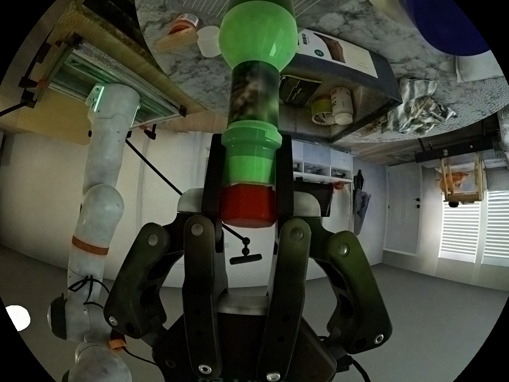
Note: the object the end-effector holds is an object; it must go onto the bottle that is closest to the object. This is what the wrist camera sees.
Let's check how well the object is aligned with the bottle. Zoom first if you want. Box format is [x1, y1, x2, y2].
[200, 160, 300, 260]
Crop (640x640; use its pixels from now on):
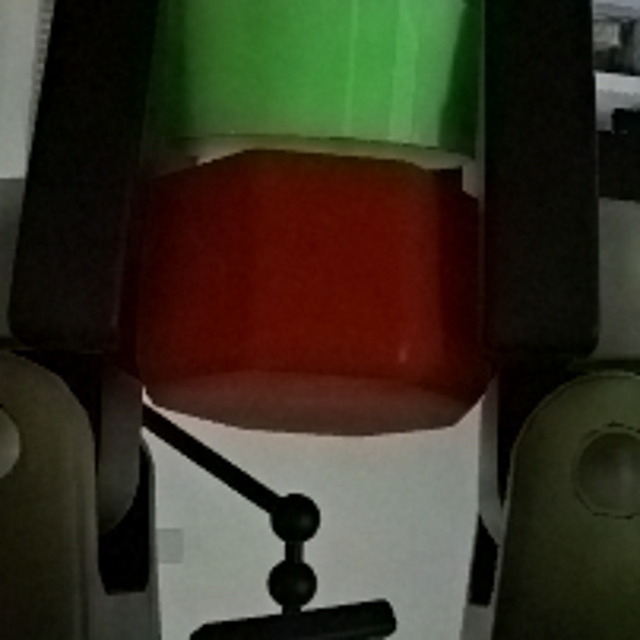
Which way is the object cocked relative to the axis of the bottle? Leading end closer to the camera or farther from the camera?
farther
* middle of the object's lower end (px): [318, 217]
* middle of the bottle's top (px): [319, 155]
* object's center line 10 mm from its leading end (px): [311, 357]
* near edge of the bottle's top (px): [319, 137]
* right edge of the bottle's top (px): [475, 164]
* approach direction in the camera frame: [0.05, -1.00, 0.07]
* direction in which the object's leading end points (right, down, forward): [0.04, -0.93, 0.37]
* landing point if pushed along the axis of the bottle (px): [321, 155]
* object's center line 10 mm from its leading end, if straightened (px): [311, 361]
